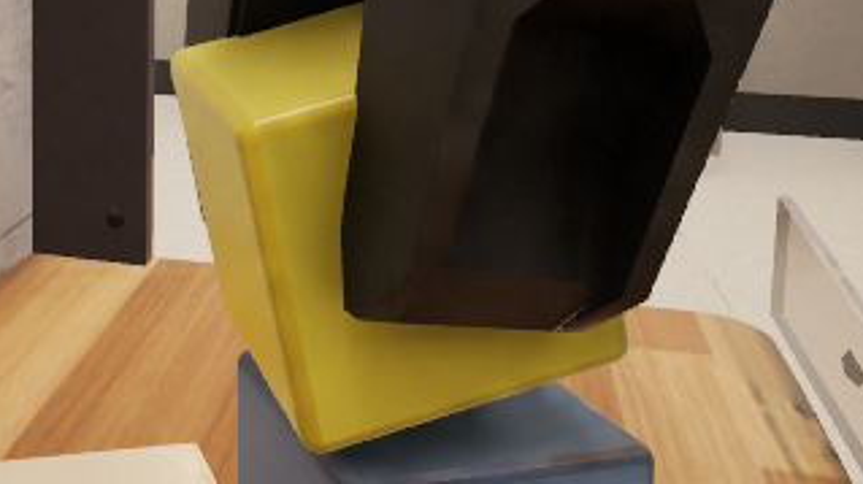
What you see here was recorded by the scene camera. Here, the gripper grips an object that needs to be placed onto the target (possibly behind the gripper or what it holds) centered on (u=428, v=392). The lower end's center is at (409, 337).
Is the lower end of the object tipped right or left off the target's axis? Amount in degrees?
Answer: right, 11°

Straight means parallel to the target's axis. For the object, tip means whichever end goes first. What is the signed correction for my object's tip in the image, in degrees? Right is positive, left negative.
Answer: -11°

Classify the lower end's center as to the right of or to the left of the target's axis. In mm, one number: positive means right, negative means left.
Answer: -2

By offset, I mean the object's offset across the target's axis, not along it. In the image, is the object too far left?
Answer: Yes

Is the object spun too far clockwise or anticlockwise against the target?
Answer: clockwise

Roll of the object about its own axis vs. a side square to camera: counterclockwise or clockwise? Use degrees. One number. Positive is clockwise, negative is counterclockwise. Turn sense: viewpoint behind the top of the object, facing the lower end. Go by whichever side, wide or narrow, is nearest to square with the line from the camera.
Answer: -17

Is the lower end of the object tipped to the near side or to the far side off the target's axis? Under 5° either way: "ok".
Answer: far side

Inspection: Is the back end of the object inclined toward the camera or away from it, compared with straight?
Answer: The back end is inclined 8° toward the camera.

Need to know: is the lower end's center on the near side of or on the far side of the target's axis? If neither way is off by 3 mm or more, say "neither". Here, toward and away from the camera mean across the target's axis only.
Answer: neither
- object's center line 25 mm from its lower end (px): (362, 87)
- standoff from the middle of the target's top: 6 mm
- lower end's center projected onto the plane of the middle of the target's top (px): (407, 393)
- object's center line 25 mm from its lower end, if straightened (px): (419, 76)
